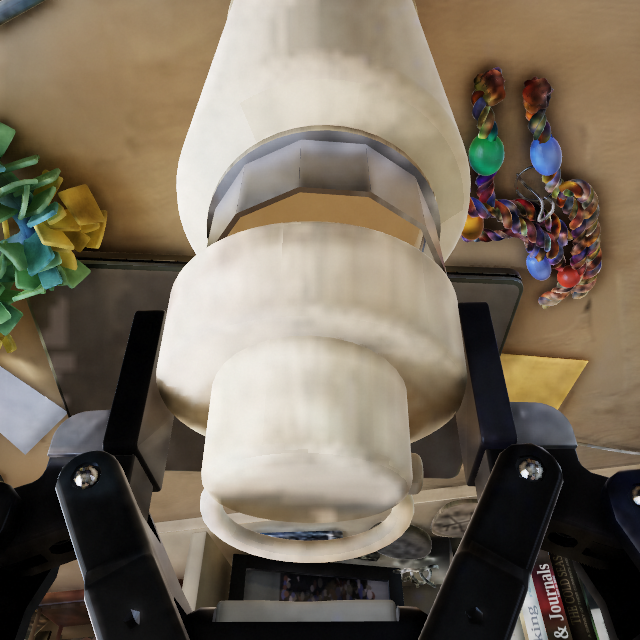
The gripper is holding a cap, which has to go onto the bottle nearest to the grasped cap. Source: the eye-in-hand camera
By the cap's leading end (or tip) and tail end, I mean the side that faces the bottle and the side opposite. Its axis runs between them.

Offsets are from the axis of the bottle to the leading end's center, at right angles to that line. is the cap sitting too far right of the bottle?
no

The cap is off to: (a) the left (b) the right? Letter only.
a

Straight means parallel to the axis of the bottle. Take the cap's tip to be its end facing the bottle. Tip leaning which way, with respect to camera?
Toward the camera.
